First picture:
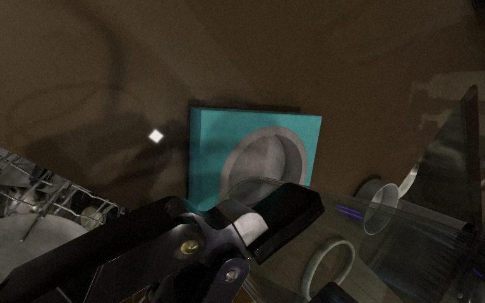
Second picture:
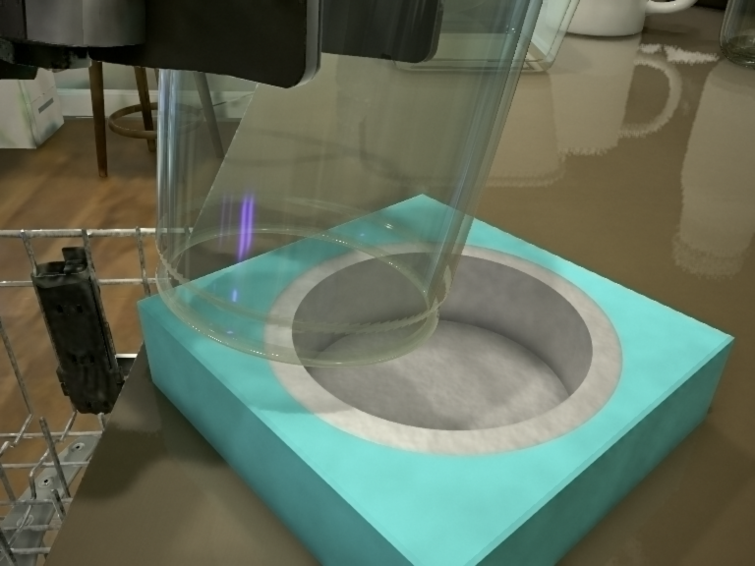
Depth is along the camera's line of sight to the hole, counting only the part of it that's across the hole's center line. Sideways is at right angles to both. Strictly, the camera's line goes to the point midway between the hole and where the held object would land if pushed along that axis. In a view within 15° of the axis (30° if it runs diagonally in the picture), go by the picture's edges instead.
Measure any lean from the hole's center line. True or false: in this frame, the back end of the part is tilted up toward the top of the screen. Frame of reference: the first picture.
True
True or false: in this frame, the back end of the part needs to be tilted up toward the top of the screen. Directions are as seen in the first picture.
False
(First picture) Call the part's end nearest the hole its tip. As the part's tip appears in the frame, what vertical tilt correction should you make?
Tip tilted up
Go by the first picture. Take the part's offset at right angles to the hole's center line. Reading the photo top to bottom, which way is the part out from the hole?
Toward the bottom
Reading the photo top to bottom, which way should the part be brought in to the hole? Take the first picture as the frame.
Toward the top
